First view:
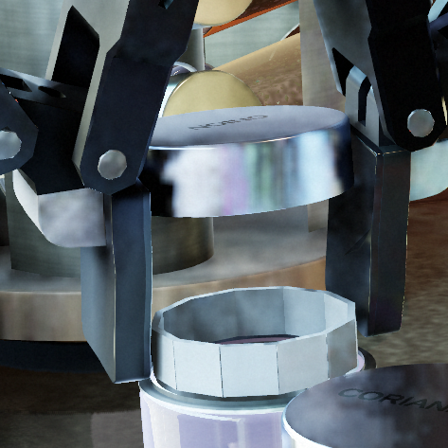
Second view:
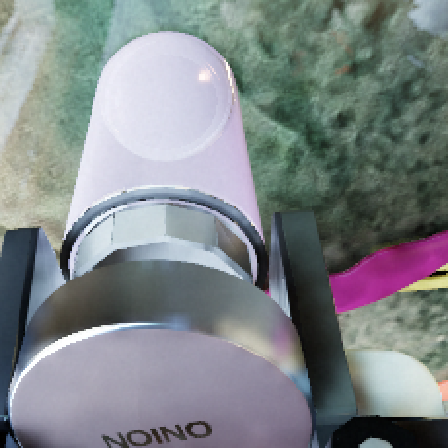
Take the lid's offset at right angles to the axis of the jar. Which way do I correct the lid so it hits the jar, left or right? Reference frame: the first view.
right
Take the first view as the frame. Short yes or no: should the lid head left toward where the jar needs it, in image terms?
No
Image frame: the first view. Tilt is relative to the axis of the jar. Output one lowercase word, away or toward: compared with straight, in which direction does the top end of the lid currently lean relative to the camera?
away
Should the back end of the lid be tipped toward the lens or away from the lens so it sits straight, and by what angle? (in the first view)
Toward the lens, 3°
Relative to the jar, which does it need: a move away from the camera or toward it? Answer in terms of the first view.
toward
